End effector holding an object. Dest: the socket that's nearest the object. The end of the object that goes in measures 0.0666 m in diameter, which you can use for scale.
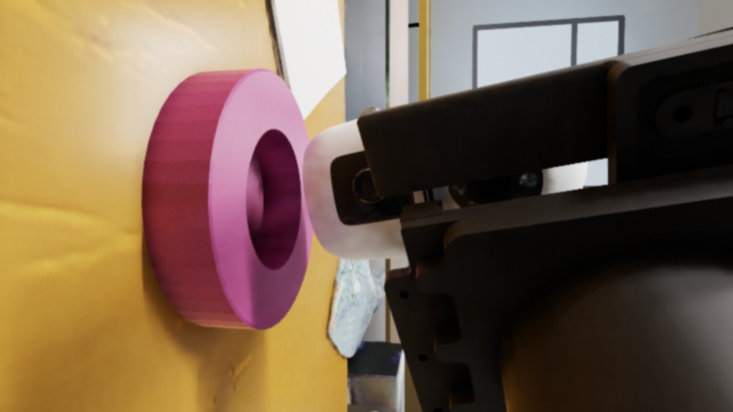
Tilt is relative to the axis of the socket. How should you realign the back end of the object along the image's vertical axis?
Tilt it down

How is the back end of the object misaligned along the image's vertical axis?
Tilted up

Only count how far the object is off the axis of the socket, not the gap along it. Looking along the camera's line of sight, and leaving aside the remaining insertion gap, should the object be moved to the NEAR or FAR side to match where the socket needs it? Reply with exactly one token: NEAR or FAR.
NEAR

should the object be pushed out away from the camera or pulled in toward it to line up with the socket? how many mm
pulled in toward the camera, 5.5 mm

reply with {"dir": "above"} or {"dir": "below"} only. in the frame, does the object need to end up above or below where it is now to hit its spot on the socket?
{"dir": "below"}

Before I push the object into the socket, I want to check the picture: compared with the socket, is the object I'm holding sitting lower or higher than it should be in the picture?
higher

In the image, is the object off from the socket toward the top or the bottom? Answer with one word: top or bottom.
top
